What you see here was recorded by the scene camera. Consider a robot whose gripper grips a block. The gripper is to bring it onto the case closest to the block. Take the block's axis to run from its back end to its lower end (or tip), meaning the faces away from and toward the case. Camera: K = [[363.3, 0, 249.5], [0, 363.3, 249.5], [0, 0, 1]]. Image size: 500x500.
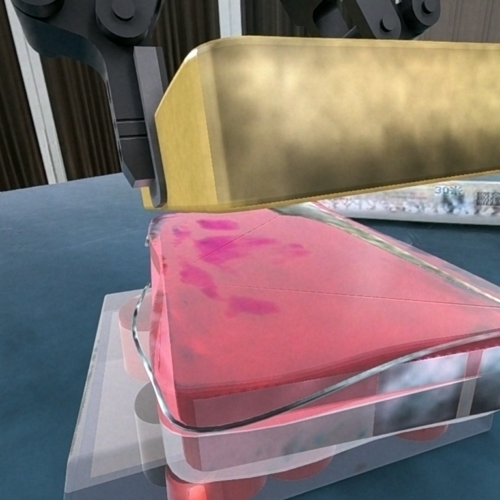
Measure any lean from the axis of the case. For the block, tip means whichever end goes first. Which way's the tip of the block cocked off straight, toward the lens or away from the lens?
Toward
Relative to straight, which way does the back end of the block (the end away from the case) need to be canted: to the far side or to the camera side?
Camera side
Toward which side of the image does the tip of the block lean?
Right
